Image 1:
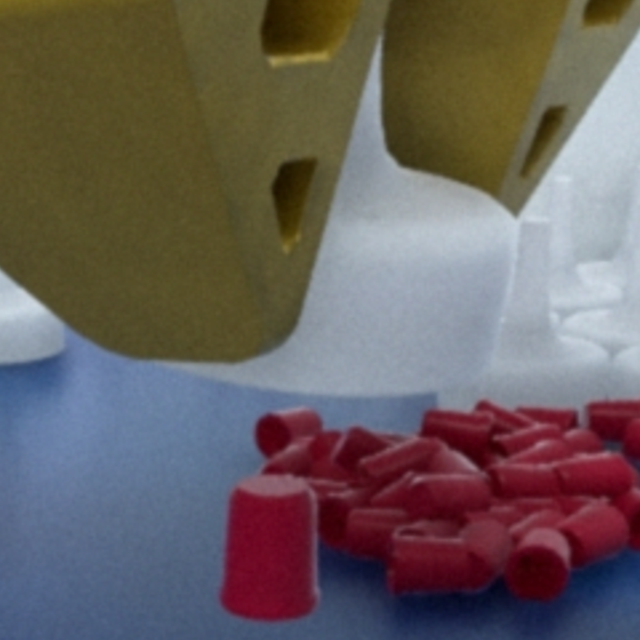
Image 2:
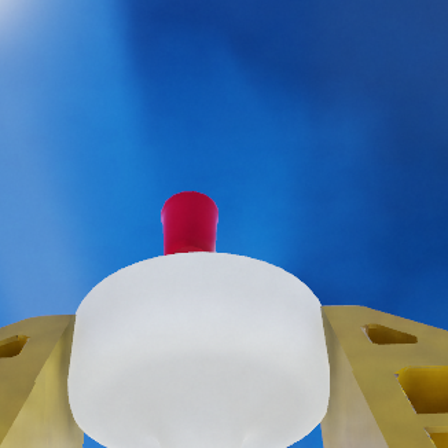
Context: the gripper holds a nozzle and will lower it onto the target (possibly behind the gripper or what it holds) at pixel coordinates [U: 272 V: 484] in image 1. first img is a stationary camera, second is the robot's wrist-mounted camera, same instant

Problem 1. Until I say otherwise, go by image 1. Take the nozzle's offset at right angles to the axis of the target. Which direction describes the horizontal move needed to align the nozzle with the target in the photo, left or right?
Left

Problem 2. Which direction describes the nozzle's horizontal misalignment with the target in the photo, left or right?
Right

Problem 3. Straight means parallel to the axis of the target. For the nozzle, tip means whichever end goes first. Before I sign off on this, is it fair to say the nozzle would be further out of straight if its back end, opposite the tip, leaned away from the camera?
No

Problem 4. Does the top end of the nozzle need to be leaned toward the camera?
No

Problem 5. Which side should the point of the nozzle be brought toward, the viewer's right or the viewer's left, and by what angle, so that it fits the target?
The viewer's right, 6°

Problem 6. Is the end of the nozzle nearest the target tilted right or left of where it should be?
left

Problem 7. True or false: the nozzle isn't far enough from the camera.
False

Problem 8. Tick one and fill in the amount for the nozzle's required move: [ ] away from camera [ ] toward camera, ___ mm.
Toward camera, 1.1 mm

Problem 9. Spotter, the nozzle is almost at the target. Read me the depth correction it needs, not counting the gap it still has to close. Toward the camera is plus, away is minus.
+1.1 mm
